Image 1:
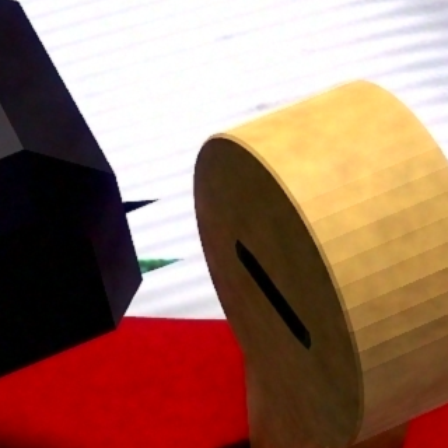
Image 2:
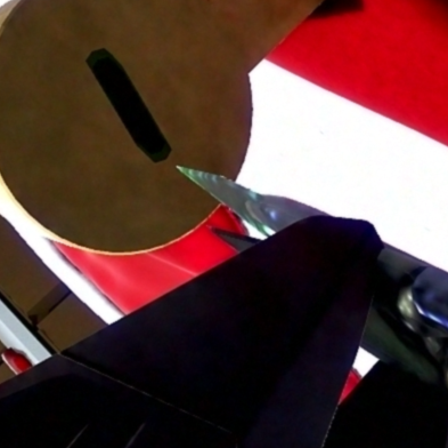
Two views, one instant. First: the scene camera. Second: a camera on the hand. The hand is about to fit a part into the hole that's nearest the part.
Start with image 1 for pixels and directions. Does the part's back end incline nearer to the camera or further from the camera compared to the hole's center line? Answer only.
Nearer
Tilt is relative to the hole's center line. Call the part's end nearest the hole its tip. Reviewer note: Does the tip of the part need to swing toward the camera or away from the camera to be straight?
The tip needs to swing 2° toward the camera.
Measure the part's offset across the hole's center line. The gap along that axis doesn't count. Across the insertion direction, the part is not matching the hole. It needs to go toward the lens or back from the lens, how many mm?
Toward the lens, 9.5 mm.
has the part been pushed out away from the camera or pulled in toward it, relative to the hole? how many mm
pushed out away from the camera, 9.5 mm
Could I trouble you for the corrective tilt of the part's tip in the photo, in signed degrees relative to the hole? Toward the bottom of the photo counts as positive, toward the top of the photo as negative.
-10°
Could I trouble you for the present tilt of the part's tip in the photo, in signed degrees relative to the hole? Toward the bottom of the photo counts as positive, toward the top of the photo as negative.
+10°
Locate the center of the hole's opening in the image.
(272, 293)
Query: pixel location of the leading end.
(174, 228)
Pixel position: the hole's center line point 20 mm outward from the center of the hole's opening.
(166, 337)
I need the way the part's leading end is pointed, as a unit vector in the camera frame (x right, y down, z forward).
[0.94, -0.19, 0.29]
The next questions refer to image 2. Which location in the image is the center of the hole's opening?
(129, 106)
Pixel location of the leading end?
(190, 195)
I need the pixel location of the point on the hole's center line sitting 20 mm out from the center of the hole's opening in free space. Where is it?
(177, 102)
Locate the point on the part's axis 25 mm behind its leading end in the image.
(257, 233)
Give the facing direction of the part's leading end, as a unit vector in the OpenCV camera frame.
[-0.43, -0.15, 0.89]
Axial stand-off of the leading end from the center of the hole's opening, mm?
8.4 mm
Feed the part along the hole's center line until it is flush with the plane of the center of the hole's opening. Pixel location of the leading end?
(170, 193)
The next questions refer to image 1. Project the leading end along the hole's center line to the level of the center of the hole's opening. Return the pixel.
(218, 210)
